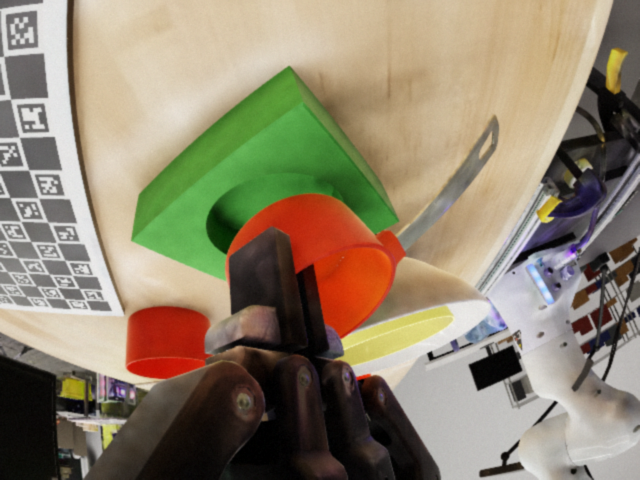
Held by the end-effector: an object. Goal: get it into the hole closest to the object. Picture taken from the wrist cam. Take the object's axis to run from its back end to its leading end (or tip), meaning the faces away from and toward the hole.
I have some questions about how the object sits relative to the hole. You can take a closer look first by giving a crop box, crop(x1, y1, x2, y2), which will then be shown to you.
crop(150, 110, 460, 420)
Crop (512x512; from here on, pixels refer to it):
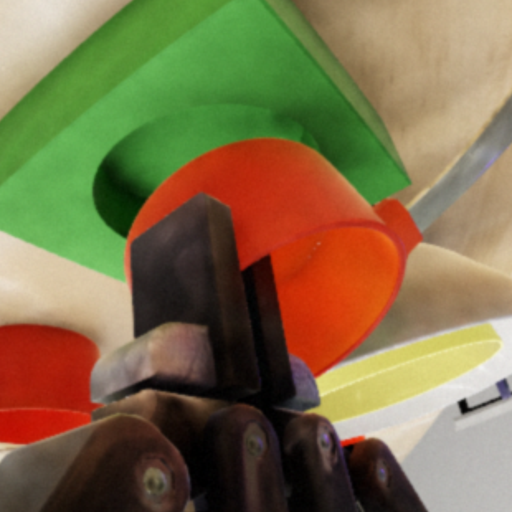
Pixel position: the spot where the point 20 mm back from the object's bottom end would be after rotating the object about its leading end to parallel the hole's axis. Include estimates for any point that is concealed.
(248, 301)
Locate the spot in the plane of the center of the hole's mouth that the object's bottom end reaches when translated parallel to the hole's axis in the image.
(223, 184)
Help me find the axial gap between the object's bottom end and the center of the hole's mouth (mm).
16.8
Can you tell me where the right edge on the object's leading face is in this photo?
(331, 192)
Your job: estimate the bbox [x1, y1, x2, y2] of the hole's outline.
[92, 104, 322, 251]
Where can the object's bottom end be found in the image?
(234, 233)
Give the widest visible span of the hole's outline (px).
232
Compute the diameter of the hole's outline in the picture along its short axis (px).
143
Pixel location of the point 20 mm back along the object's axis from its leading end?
(269, 286)
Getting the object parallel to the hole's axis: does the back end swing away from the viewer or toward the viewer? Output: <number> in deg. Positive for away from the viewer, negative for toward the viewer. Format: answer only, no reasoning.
11
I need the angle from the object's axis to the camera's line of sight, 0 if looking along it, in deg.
49
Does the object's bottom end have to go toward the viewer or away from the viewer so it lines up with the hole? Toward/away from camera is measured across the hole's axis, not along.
Away
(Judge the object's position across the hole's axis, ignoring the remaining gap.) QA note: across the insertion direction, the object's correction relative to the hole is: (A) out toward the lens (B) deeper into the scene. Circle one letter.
B
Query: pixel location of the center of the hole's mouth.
(209, 190)
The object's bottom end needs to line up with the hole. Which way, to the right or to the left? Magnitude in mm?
4.2 mm left
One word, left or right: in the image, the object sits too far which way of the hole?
right
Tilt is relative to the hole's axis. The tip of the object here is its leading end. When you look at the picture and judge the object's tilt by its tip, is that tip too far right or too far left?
The tip is too far left.
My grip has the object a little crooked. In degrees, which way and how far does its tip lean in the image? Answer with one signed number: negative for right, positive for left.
16°
